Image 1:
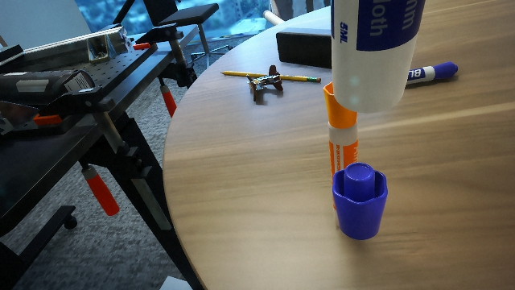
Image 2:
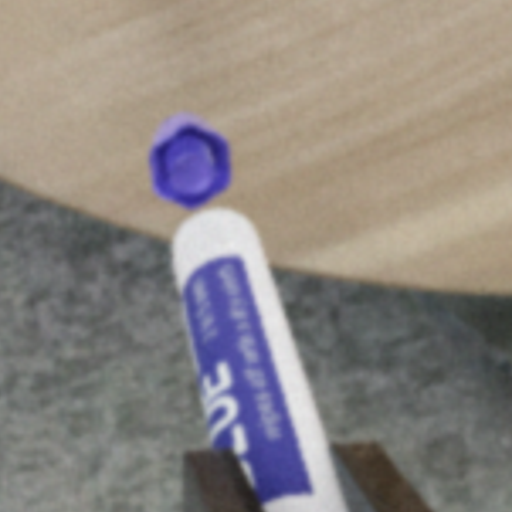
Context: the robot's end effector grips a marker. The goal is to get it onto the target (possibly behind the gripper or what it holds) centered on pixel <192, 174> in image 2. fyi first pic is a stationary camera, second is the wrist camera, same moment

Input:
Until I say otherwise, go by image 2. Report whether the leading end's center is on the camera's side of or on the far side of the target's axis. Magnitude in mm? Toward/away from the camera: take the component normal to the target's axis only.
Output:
Far side, 6.0 mm
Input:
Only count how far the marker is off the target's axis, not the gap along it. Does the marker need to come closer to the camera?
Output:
Yes.
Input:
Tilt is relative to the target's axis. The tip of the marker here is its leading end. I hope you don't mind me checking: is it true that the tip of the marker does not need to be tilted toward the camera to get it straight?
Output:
Yes
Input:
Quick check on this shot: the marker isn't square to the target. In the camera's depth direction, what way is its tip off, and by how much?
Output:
Toward the camera, 14°
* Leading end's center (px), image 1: (367, 90)
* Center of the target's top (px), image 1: (359, 171)
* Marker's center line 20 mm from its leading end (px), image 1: (374, 15)
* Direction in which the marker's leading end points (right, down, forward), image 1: [0.21, 0.62, 0.75]
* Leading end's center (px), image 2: (214, 245)
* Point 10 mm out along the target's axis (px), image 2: (195, 186)
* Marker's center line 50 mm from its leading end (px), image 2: (257, 405)
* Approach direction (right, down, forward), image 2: [0.05, -0.46, 0.89]
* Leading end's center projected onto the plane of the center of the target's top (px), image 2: (201, 198)
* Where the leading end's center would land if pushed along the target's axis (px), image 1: (364, 183)
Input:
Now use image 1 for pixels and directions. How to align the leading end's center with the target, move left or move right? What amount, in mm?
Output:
Left, 1.8 mm
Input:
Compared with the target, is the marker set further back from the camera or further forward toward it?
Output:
Further forward
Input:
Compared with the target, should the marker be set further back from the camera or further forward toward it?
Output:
Further back
